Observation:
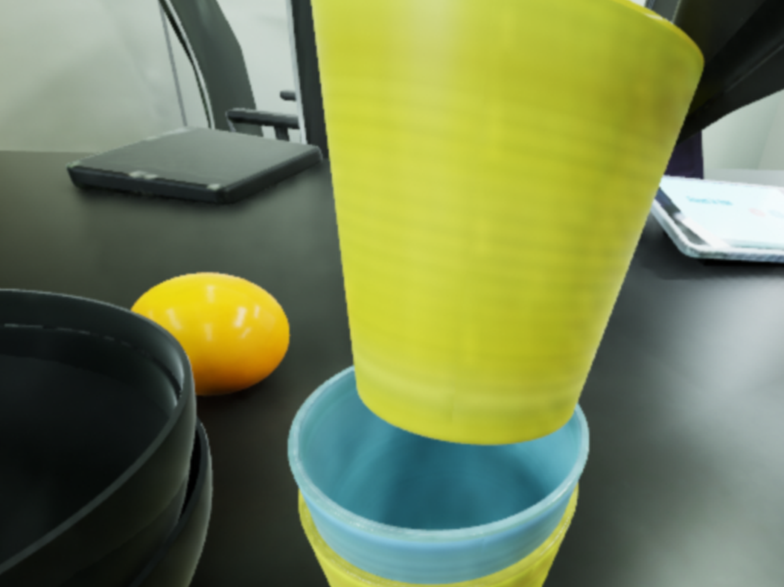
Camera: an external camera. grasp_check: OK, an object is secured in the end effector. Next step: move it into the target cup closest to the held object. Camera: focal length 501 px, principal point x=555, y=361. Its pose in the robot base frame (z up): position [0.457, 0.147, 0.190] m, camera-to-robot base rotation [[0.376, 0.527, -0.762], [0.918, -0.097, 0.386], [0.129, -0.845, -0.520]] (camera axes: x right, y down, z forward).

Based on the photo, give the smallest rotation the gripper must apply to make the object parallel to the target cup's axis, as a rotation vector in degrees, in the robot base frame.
[8, 10, 0]
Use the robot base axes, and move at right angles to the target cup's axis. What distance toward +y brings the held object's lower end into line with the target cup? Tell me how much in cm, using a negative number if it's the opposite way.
-0.47
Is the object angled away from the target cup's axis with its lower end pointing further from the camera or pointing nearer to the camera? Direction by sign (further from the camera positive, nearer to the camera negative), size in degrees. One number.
-12
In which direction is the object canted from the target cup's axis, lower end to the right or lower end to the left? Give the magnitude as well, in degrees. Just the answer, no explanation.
5 deg left
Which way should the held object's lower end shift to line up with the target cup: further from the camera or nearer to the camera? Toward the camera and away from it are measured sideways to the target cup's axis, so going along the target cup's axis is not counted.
Further
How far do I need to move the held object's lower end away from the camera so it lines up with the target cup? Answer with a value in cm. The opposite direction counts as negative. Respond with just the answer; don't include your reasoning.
0.16
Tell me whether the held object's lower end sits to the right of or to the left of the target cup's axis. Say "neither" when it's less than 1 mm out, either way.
Right
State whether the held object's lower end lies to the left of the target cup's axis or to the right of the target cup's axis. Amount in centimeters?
0.53 cm right
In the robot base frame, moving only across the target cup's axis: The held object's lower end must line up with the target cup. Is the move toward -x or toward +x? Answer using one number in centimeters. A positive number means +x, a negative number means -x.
-0.28
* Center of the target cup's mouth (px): x=448, y=420
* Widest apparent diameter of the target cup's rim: 283 px
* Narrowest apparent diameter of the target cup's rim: 178 px
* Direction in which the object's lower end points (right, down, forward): [-0.18, 0.93, 0.32]
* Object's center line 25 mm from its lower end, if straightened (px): x=473, y=309
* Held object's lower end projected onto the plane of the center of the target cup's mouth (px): x=468, y=423
